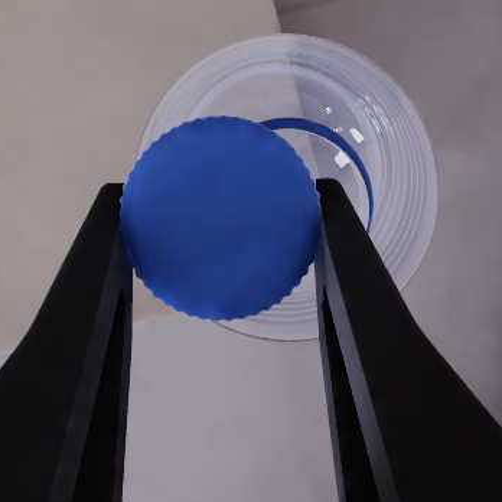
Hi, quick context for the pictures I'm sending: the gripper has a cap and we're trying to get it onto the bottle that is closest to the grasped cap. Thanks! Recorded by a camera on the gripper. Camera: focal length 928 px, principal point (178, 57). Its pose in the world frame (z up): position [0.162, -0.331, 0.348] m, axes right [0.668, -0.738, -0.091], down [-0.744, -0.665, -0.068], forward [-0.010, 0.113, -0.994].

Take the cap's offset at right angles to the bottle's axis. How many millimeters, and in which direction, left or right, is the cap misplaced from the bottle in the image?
10.8 mm, left

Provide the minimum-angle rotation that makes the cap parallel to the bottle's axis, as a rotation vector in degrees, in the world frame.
[1, -3, 0]

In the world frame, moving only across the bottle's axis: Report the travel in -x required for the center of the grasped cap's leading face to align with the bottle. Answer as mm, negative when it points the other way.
-7.2

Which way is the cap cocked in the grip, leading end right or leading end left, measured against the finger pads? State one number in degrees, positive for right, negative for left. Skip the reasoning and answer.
0.2

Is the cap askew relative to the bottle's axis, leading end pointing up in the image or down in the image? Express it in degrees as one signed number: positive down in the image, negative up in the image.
2.9

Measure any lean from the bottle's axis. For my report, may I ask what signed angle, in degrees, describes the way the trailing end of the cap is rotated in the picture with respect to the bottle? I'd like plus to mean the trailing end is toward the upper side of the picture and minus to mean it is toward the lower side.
+2.9°

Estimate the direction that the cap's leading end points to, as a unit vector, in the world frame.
[-0.06, -0.01, -1.00]

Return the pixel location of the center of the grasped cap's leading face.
(221, 213)

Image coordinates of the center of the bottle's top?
(290, 207)

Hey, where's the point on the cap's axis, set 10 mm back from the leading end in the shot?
(220, 216)

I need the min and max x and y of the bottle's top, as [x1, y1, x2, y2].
[213, 130, 368, 285]

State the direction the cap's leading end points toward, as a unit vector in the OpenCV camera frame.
[0.06, 0.12, 0.99]

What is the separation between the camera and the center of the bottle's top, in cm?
15.6 cm

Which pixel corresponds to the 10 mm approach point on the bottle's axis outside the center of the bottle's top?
(292, 213)

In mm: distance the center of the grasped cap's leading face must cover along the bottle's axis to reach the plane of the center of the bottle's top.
Unclear when looking along the axis: probably 2 to 18 mm. A look from the side would settle it.

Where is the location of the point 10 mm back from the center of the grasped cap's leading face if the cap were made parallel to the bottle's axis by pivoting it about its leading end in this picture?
(217, 220)

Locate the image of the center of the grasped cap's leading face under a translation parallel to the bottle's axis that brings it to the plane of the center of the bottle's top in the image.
(224, 206)

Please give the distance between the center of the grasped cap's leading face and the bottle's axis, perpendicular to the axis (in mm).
10.9 mm
